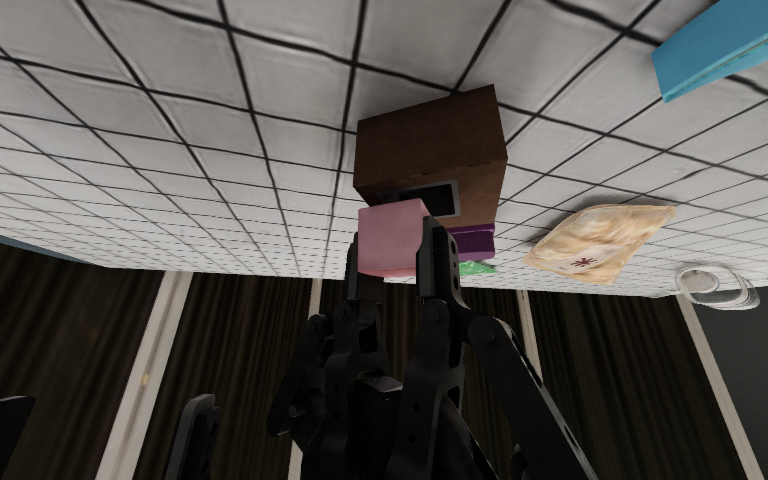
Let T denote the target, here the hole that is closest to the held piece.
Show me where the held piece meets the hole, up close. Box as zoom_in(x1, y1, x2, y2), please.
zoom_in(290, 120, 500, 330)
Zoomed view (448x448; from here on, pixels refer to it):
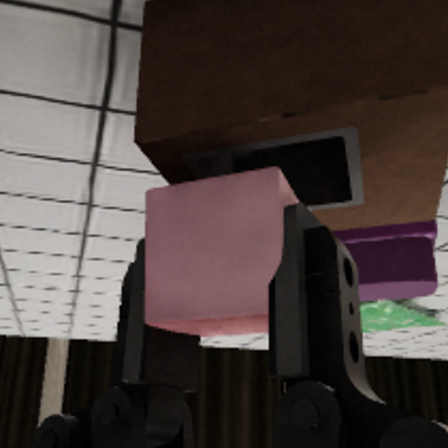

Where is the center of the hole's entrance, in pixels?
[279, 181]

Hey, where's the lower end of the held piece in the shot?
[230, 200]

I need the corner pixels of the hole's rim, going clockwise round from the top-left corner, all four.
[195, 159], [343, 135], [352, 201], [233, 215]

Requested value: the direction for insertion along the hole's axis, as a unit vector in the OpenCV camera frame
[0.02, -0.94, 0.35]

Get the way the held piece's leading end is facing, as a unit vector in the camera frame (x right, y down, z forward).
[-0.02, -0.97, 0.26]

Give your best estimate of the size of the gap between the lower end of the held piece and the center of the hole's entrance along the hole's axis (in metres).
0.004 m

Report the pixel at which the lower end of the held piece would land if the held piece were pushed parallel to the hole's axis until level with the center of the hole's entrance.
[230, 185]

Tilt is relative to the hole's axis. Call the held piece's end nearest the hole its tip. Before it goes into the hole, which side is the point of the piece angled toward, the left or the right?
It's angled toward the left.

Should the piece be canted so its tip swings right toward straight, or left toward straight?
Right

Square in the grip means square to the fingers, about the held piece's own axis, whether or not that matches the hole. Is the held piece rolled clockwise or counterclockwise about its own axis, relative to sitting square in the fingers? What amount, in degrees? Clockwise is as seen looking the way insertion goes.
clockwise, 11°

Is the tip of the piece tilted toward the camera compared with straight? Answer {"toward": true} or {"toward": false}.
{"toward": true}

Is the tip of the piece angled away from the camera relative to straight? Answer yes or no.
no

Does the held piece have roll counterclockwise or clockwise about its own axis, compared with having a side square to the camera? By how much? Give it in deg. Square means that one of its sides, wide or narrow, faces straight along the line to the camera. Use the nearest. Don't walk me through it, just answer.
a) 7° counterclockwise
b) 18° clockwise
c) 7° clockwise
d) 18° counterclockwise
d
